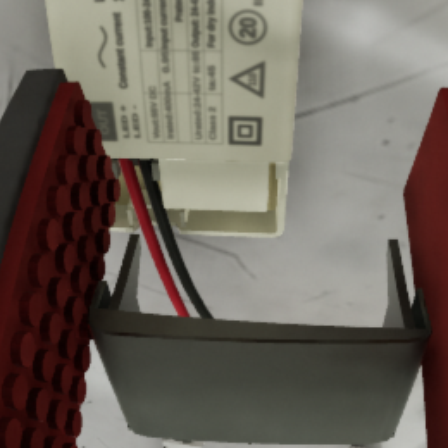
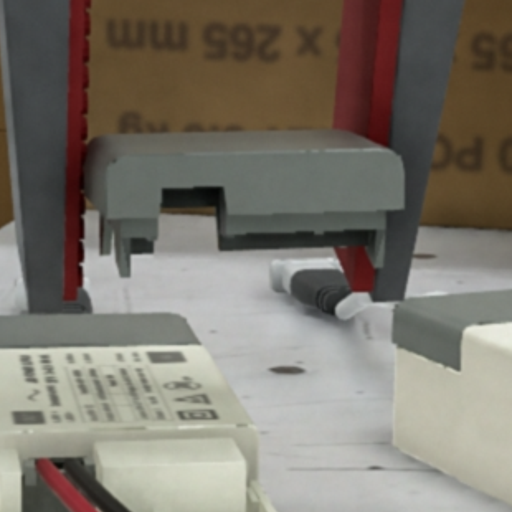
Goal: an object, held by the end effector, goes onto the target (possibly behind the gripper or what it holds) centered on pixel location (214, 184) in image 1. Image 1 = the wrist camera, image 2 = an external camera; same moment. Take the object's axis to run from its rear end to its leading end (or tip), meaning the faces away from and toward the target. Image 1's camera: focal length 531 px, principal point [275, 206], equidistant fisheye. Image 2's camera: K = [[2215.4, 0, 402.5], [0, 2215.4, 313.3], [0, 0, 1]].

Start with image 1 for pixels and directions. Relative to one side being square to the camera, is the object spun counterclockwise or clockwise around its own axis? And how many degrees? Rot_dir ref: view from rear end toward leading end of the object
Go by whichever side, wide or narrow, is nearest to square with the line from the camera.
2 degrees counterclockwise

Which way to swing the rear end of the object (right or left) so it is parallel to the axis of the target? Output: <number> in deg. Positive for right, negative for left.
1

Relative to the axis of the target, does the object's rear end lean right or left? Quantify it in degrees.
1 degree left

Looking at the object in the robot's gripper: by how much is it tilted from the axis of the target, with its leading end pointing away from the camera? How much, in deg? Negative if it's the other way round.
1

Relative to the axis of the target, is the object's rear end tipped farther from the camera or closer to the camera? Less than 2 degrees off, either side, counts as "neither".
neither
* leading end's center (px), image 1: [263, 294]
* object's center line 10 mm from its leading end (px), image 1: [260, 349]
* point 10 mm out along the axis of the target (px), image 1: [209, 219]
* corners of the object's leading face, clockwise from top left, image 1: [130, 233], [397, 239], [375, 341], [153, 335]
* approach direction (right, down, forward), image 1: [0.00, -0.63, 0.78]
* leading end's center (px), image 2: [239, 264]
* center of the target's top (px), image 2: [169, 451]
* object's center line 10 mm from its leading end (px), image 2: [238, 192]
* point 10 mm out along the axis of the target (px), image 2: [170, 381]
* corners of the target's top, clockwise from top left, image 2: [92, 441], [233, 437], [248, 460], [102, 466]
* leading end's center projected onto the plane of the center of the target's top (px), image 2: [236, 448]
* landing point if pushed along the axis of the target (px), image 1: [266, 185]
